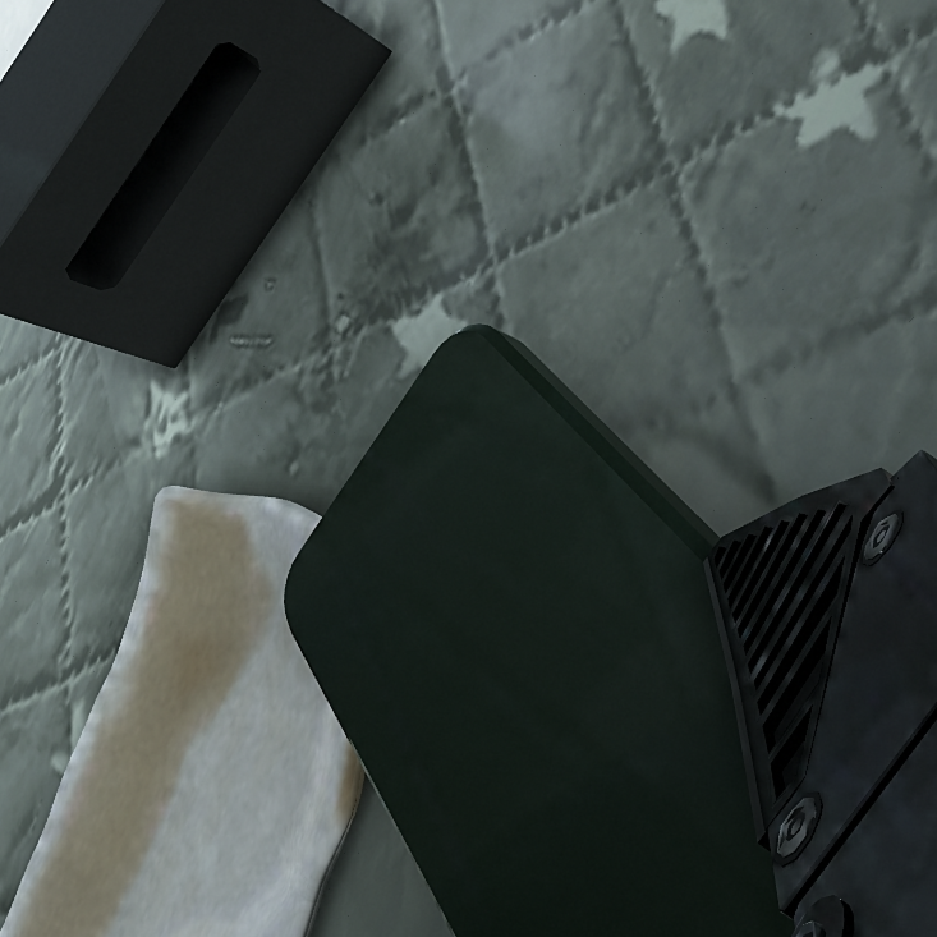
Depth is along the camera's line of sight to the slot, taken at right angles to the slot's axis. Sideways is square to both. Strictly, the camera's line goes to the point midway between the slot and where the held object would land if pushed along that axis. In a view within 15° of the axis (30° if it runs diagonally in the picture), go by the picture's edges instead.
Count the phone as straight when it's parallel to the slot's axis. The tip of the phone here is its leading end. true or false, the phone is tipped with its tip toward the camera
false

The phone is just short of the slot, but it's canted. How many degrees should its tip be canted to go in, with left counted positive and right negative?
+3°

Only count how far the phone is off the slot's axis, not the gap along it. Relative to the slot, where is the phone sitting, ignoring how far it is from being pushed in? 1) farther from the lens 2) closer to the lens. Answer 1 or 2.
1

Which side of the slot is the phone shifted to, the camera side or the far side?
The far side, 2.1 mm.

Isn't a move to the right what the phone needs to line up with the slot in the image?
Yes
